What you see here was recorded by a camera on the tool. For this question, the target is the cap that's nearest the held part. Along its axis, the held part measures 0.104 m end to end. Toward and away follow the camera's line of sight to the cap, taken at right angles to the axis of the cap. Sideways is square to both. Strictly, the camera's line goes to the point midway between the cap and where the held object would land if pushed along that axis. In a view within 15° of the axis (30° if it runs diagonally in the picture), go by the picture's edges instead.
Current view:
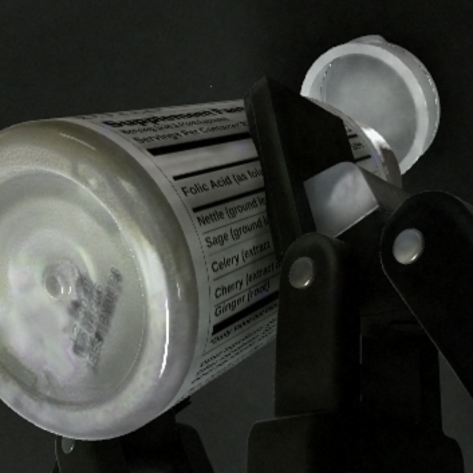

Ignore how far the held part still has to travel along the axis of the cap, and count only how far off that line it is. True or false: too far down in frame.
True

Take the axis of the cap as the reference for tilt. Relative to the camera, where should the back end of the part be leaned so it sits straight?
Away from the camera

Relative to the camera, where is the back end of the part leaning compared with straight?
Toward the camera

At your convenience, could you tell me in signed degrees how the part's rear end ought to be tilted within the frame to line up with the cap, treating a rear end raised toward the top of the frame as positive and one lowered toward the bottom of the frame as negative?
-6°
